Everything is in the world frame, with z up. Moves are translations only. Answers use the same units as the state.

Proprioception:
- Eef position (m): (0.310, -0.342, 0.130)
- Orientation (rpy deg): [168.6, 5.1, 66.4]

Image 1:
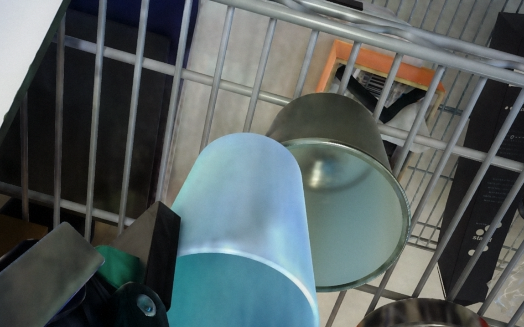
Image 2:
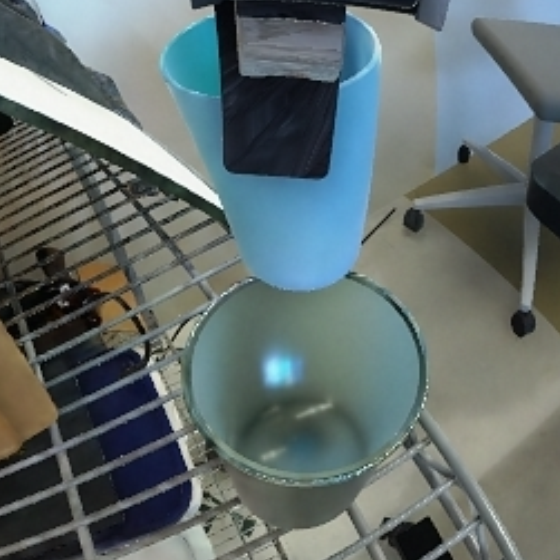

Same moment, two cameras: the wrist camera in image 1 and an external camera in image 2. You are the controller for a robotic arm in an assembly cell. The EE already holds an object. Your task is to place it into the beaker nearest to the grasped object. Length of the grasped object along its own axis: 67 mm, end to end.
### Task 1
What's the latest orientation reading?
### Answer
[168.6, 5.1, 66.4]

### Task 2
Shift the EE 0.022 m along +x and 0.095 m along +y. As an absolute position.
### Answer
(0.332, -0.247, 0.130)

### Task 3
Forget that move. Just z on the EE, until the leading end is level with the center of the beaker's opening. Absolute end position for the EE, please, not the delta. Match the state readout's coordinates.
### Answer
(0.310, -0.342, 0.119)
